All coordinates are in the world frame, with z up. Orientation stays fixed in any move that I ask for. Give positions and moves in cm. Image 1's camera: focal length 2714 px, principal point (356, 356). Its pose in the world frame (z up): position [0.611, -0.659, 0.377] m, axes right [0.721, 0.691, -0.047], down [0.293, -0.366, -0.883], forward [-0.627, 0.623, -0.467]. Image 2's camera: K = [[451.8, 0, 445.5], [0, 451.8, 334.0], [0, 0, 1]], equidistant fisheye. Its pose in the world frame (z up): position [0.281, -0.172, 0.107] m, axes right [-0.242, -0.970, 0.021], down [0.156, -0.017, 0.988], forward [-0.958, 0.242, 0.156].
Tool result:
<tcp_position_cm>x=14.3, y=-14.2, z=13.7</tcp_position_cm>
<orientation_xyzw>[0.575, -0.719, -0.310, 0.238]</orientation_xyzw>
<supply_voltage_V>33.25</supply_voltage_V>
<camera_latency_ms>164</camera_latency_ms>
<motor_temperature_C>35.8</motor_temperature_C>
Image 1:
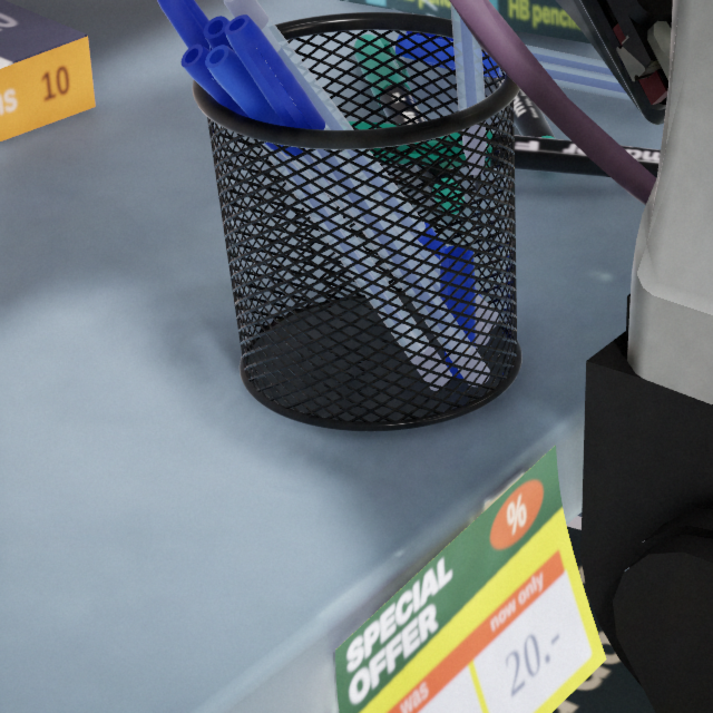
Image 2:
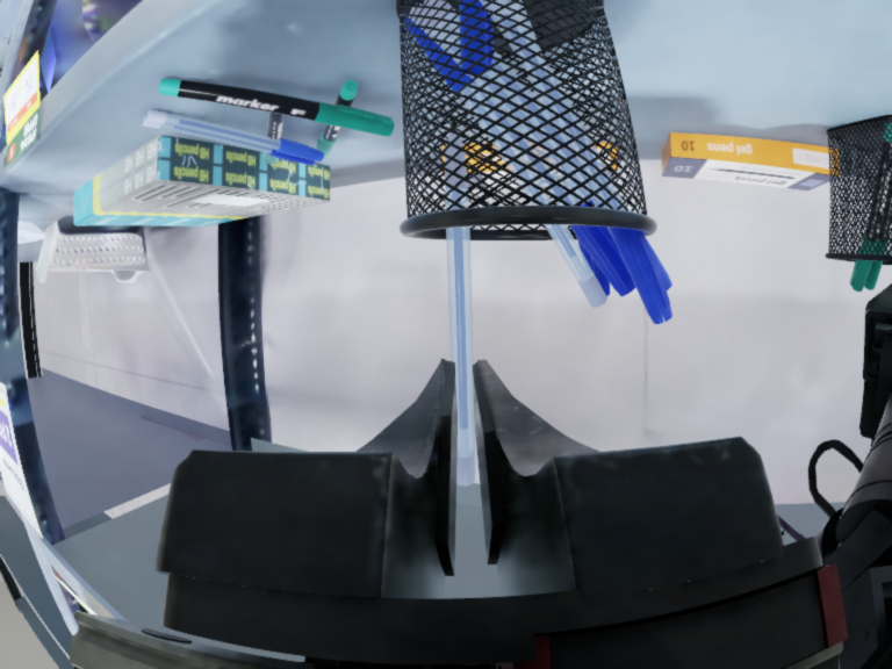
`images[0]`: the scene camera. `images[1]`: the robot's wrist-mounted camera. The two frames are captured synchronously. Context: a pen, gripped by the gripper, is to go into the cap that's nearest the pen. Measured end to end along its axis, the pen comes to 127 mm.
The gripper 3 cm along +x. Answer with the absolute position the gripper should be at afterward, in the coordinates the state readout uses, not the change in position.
x=17.3, y=-14.2, z=13.7
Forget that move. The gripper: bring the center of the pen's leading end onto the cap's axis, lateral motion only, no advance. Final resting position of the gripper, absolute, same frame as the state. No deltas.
x=14.1, y=-14.9, z=13.7
